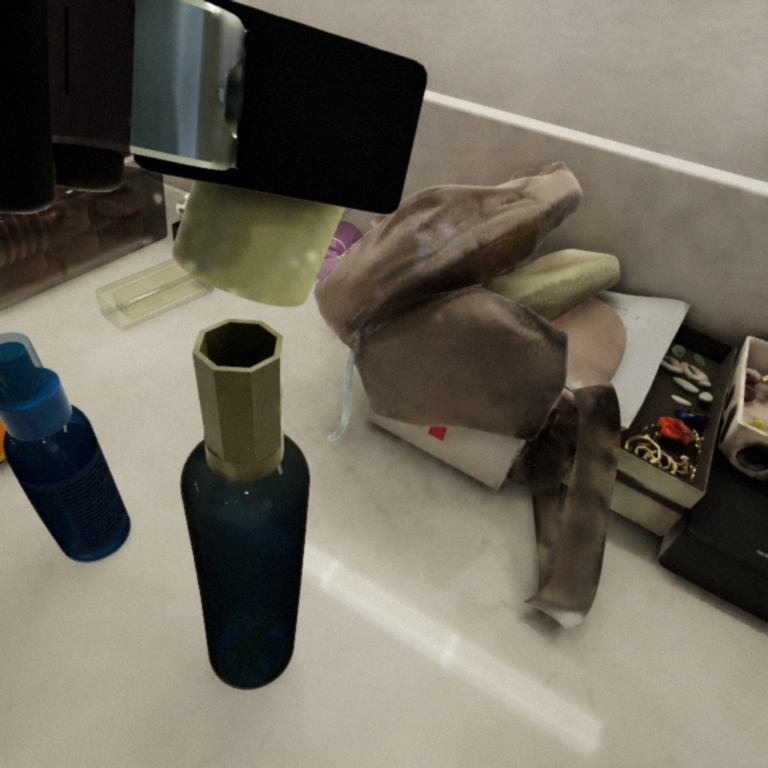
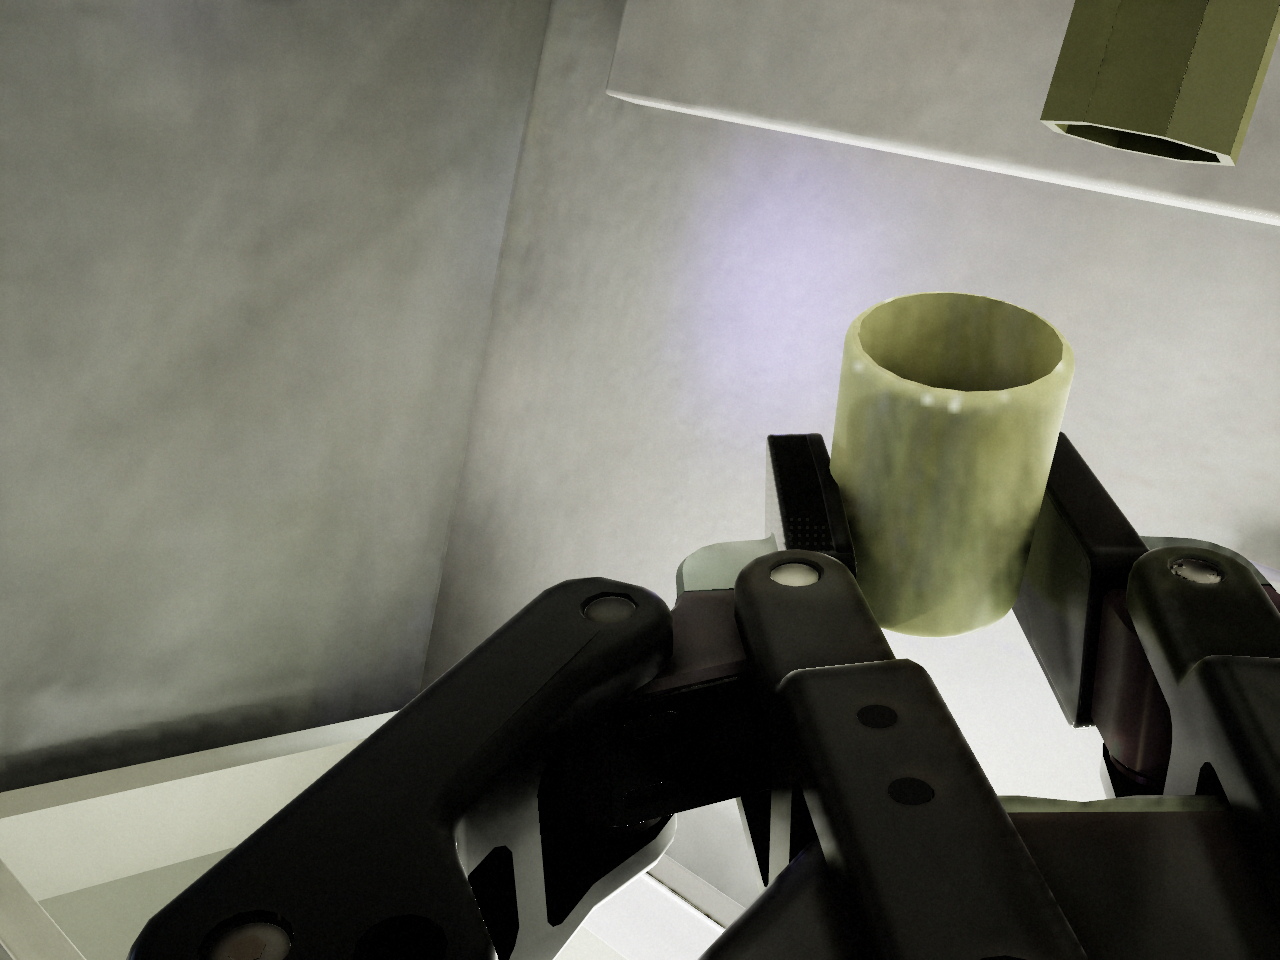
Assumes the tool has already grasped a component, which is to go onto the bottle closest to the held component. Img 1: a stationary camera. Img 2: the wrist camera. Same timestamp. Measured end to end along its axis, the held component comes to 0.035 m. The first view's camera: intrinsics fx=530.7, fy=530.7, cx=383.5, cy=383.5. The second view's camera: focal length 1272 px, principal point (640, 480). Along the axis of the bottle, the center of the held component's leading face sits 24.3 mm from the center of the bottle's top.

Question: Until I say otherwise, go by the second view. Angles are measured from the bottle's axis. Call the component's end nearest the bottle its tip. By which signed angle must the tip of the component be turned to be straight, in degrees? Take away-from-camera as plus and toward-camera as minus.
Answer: +26°

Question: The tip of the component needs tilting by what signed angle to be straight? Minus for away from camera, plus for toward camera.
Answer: -26°

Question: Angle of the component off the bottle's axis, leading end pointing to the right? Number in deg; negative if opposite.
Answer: -6

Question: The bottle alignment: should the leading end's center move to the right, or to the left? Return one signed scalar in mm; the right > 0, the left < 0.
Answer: 11.8
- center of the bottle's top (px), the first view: (238, 344)
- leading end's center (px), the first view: (239, 280)
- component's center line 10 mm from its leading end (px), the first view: (257, 229)
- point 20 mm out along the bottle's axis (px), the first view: (233, 267)
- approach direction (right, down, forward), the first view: [-0.12, 0.74, 0.66]
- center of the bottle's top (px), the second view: (1136, 143)
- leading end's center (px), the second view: (959, 338)
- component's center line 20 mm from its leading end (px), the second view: (938, 485)
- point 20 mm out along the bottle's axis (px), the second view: (1078, 326)
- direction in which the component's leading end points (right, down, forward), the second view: [-0.02, -0.81, -0.59]
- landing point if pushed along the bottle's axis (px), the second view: (1024, 115)
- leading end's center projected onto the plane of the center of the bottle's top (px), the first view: (246, 378)
